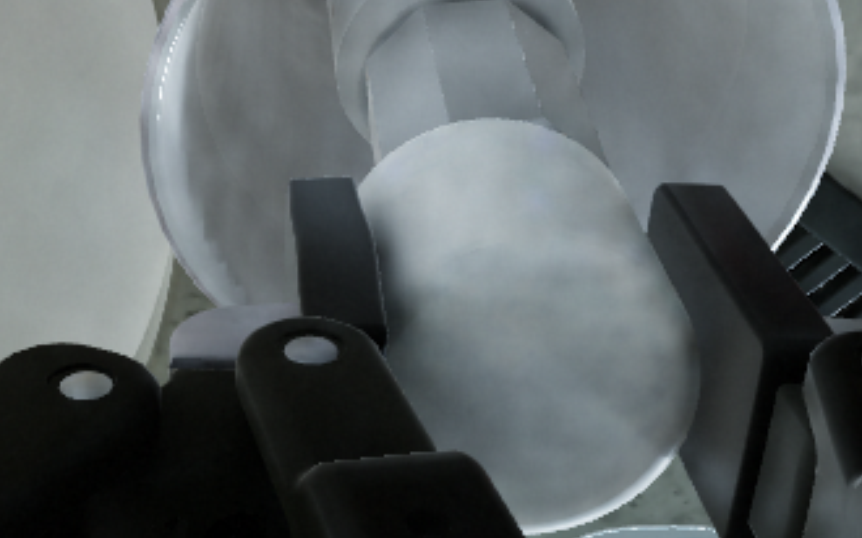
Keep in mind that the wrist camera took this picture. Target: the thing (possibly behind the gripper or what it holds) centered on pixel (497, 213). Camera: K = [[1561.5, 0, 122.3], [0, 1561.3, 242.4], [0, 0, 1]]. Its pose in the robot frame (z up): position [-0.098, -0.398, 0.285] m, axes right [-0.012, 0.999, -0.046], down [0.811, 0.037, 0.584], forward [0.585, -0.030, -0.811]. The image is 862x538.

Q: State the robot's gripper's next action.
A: Tilt the held cap's tail end 3 deg to the left and 12 deg away from the viewer, pivoting on its leading end. Shift the held cap 3.0 mm to the right and 5.4 mm away from the viewer. Then guide it straight on.

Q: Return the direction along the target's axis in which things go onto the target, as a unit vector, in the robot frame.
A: [0.00, 0.00, -1.00]

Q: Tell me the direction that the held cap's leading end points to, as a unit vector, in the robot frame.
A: [0.21, 0.02, -0.98]

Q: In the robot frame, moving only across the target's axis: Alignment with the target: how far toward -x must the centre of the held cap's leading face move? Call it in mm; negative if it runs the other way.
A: -4.1
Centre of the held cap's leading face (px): (480, 252)
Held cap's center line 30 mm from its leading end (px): (524, 376)
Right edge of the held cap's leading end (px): (628, 215)
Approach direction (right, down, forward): [0.05, -0.58, 0.81]
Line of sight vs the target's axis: 36 deg
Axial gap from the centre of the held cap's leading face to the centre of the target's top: 14.2 mm
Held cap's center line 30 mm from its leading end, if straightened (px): (522, 428)
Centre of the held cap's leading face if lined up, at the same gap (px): (515, 282)
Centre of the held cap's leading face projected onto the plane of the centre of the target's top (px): (464, 185)
